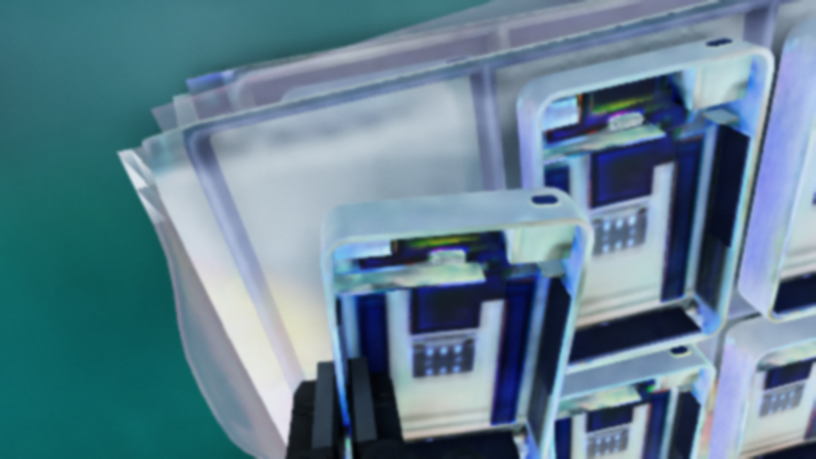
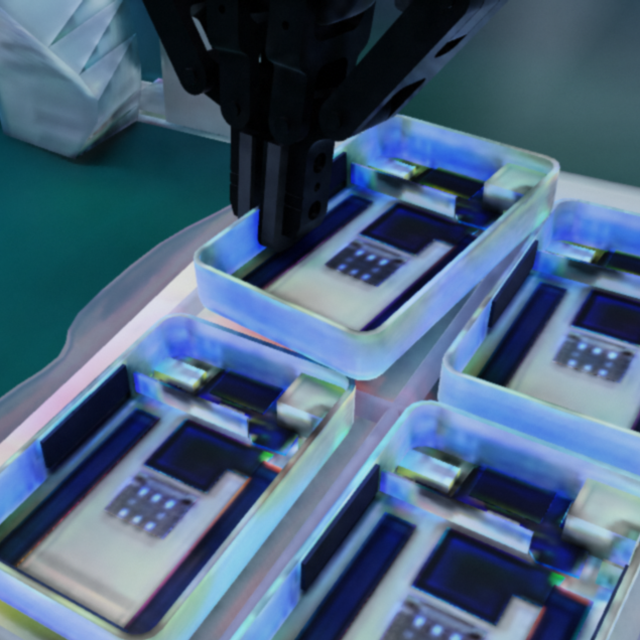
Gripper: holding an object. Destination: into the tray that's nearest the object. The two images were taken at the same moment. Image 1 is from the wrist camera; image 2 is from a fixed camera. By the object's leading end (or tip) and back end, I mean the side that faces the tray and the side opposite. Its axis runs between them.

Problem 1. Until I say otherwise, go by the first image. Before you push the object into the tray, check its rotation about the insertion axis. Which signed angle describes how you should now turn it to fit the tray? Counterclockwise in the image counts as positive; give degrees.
+9.0°

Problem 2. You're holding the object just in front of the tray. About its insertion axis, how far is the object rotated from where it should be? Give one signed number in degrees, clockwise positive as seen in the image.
+9.0°

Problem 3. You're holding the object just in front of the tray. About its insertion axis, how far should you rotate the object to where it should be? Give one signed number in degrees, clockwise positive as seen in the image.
-9.0°

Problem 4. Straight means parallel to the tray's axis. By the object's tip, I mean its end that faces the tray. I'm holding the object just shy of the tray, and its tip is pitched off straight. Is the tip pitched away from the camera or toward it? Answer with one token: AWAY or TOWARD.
TOWARD

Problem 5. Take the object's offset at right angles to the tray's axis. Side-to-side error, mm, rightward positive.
14 mm

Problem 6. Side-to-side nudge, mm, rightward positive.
-14 mm

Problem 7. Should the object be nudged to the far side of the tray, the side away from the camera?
No

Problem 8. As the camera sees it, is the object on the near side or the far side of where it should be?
the far side

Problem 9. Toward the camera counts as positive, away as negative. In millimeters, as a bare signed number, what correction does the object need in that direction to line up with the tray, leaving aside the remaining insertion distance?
17
